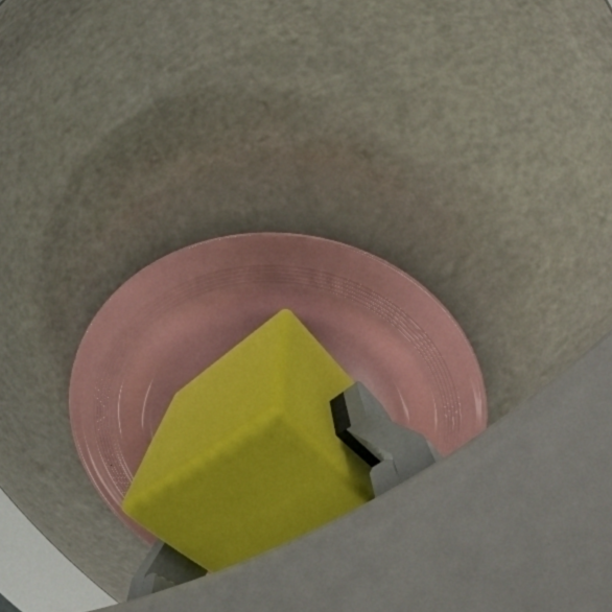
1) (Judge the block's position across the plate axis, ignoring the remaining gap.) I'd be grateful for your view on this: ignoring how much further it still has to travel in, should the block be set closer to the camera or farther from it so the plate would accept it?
farther
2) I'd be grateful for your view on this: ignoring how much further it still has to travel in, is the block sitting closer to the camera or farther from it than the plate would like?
closer
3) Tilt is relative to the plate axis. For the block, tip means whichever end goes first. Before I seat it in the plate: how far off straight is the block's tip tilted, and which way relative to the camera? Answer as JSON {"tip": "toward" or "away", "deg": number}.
{"tip": "toward", "deg": 4}
